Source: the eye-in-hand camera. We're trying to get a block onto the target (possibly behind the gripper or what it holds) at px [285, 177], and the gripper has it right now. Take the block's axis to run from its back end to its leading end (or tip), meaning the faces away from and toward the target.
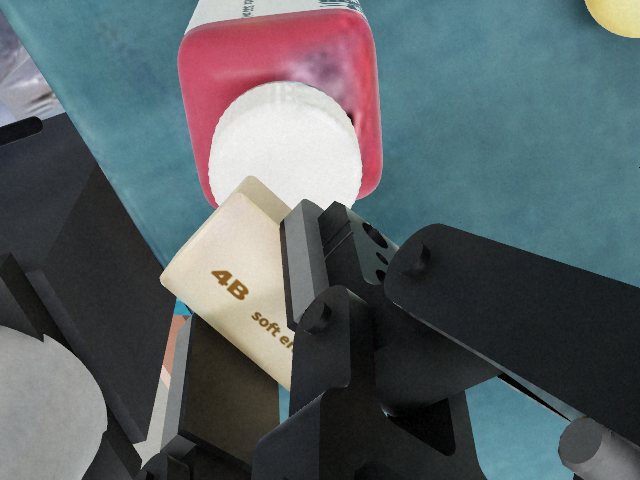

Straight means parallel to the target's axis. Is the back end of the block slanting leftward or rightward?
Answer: It slants leftward.
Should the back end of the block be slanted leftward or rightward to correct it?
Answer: It should be slanted rightward.
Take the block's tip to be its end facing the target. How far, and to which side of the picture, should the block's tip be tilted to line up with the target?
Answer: 9° to the left
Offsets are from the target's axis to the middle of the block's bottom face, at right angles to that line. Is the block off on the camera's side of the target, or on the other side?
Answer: the other side
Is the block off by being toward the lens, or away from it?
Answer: Away from the lens, 8 mm.
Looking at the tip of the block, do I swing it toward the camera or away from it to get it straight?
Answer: Toward
